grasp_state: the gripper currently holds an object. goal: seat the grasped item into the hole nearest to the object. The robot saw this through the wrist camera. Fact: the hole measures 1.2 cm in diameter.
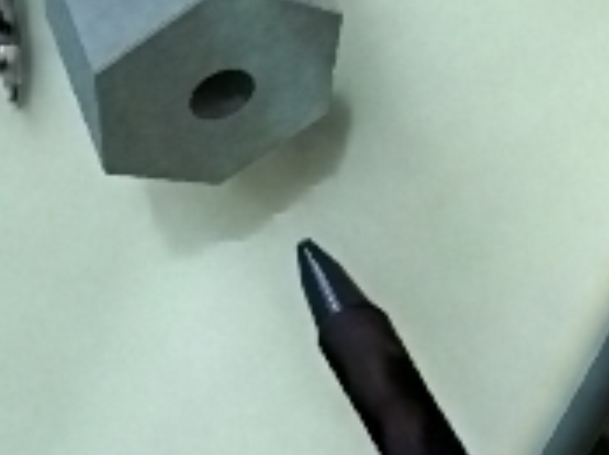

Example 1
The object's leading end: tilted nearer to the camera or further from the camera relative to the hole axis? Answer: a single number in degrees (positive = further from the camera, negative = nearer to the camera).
-4

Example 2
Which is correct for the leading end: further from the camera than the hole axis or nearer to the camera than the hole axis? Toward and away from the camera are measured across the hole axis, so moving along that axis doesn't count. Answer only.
further

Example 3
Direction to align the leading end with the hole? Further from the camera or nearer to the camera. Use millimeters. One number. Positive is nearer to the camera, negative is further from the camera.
2

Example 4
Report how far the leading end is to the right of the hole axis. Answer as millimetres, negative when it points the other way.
0

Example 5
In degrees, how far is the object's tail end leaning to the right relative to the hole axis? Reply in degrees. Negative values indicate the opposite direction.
1

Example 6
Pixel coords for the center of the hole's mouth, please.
(222, 95)

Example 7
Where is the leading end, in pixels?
(303, 243)

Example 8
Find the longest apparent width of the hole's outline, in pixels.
70 px

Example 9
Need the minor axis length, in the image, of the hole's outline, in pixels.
45 px

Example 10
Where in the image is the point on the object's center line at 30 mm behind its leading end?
(396, 410)

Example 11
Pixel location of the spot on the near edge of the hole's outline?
(211, 74)

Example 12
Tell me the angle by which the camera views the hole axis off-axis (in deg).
50 degrees

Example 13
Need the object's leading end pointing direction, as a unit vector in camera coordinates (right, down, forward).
[-0.46, -0.76, 0.45]

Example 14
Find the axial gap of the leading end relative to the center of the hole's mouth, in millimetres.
32 mm

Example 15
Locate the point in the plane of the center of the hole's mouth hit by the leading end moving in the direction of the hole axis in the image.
(228, 101)

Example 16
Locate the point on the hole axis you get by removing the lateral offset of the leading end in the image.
(297, 238)
